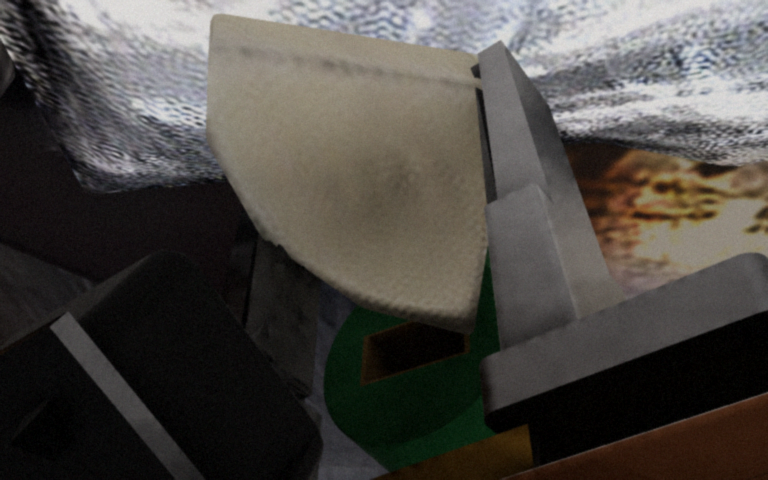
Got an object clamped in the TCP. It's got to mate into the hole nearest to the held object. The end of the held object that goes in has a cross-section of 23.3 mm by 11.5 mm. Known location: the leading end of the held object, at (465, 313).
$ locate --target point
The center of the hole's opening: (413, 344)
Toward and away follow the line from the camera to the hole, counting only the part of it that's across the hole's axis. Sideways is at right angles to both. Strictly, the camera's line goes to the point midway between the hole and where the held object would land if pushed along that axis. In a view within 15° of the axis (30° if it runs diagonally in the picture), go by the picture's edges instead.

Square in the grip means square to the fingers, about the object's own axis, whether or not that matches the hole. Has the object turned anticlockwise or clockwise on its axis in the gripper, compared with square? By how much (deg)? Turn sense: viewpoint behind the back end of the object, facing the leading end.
11° anticlockwise
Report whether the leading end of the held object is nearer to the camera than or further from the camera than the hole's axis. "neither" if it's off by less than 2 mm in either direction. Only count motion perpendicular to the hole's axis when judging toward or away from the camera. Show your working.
Leading end at (465, 313), hole at (413, 344)
Gap along the axis ≈ 4.0 mm
Pushed straight in, it lands at (474, 324)
Its miss has a component of 25.5 px nearer to the camera
Scale that way ≈ 3.33 px/mm
Offset = 25.5 / 3.33 = 7.7 mm
Answer: Nearer
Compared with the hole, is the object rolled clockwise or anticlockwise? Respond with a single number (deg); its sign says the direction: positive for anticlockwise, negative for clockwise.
12
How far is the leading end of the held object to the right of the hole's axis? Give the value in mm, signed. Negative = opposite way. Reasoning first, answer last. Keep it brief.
Leading end at (465, 313), hole at (413, 344)
Gap along the axis ≈ 4.0 mm
Pushed straight in, it lands at (474, 324)
Its miss has a component of 58.1 px to the right
Scale that way ≈ 4.73 px/mm
Offset = 58.1 / 4.73 = 12.3 mm
Answer: 12.3
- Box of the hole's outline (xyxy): [364, 304, 464, 383]
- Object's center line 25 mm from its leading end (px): (403, 239)
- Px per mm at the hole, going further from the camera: 3.2
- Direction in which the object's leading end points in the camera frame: [0.52, 0.61, 0.60]
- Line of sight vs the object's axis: 45°
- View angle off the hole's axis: 47°
